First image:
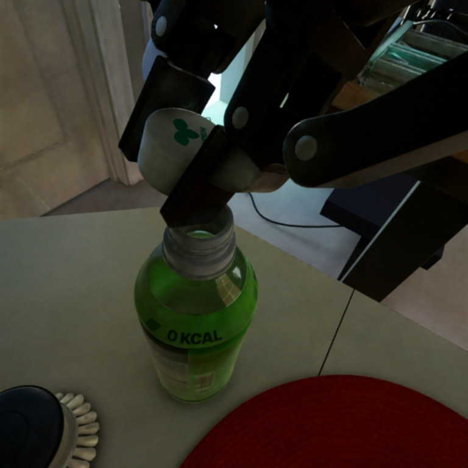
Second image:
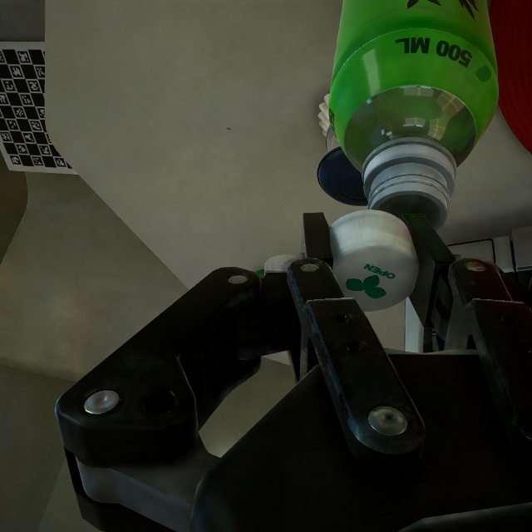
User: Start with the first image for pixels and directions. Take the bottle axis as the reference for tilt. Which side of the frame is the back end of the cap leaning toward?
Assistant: Right
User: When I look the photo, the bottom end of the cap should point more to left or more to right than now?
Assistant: right
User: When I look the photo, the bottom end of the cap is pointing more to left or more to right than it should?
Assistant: left
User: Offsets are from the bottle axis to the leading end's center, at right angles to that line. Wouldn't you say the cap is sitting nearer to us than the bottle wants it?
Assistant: No
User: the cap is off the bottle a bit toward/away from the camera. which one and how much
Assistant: away, 10.7 mm
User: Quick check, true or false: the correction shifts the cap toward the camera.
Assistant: True
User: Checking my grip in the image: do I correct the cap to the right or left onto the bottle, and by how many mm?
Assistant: Right, 8.4 mm
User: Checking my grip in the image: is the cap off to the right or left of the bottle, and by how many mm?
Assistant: Left, 8.4 mm
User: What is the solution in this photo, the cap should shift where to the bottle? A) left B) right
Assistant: B
